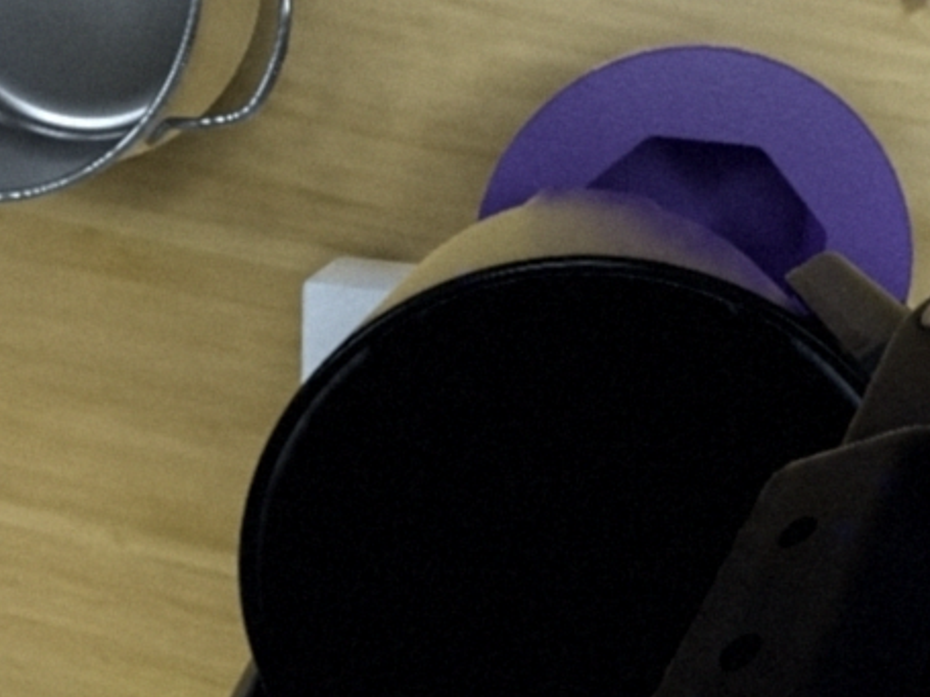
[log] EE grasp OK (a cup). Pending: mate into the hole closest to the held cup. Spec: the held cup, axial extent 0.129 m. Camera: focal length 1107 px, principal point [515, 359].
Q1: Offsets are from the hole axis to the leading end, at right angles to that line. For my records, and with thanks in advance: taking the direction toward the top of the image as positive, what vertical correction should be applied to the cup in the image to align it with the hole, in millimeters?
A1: +3.4 mm

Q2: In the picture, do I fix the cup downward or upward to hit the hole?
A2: Fix it upward in the picture.

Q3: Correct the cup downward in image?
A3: No

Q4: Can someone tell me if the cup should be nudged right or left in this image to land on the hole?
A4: It should be nudged right.

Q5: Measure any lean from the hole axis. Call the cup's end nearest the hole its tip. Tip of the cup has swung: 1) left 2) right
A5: 1

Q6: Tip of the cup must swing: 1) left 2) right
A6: 2

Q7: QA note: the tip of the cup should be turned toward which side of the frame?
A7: Right
